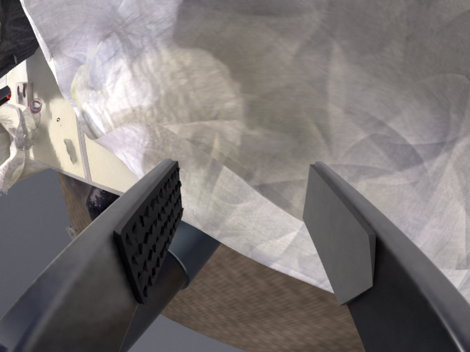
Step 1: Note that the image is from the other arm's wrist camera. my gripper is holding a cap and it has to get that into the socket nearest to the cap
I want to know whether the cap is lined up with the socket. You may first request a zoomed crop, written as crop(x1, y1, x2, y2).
crop(0, 30, 100, 130)
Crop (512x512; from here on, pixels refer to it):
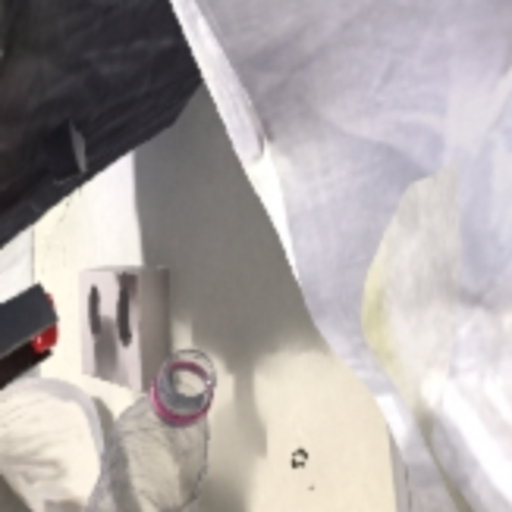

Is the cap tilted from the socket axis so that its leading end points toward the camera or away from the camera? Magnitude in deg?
Toward, 1°

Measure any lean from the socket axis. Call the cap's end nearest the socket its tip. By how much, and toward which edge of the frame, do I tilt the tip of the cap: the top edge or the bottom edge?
6° toward the bottom edge

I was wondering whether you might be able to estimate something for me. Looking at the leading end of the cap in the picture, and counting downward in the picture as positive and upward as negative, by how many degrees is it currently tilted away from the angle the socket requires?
-6°

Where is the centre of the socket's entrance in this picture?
(94, 313)

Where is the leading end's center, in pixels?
(52, 318)

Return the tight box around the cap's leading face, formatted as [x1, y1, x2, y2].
[46, 291, 58, 345]

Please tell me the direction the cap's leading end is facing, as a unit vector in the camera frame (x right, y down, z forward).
[0.41, -0.42, 0.81]

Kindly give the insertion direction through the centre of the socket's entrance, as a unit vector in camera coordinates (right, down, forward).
[0.38, -0.34, 0.86]

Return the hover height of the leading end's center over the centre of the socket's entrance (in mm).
26.4 mm

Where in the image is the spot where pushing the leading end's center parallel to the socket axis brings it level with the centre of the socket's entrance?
(94, 309)
